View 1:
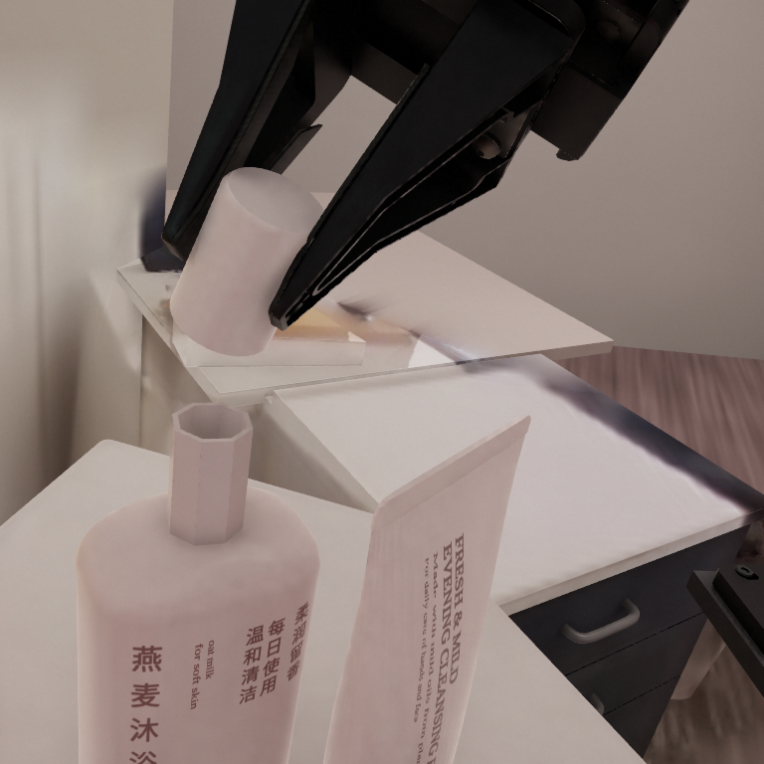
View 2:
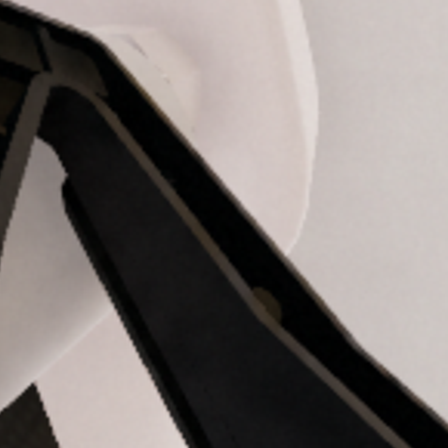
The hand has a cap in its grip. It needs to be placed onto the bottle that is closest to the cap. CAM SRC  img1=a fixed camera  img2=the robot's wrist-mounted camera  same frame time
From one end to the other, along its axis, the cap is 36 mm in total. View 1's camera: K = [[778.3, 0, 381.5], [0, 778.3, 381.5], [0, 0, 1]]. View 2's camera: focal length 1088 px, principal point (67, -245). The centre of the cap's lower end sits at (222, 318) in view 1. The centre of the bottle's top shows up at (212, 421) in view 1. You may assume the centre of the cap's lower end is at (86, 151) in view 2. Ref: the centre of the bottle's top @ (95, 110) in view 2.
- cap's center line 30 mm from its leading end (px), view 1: (267, 221)
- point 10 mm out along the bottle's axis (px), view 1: (215, 386)
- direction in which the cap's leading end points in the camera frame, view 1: [-0.46, 0.67, 0.58]
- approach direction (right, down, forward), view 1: [-0.16, 0.88, 0.44]
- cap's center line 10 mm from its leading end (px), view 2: (32, 186)
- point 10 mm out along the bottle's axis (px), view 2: (77, 119)
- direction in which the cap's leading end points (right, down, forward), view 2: [0.52, -0.02, 0.85]
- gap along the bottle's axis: 27 mm
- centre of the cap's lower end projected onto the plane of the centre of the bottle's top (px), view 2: (131, 123)
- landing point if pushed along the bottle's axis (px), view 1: (214, 411)
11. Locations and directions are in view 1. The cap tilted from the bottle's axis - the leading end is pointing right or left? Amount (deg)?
left, 16°
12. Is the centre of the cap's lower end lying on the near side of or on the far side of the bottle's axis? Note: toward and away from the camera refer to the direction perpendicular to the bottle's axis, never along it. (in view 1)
far side
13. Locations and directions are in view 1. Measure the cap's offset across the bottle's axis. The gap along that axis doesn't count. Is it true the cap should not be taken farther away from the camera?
Yes
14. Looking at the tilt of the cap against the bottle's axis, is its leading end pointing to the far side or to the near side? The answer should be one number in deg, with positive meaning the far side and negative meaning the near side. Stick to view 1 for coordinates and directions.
16
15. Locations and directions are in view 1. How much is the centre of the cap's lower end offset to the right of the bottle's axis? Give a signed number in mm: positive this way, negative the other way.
0
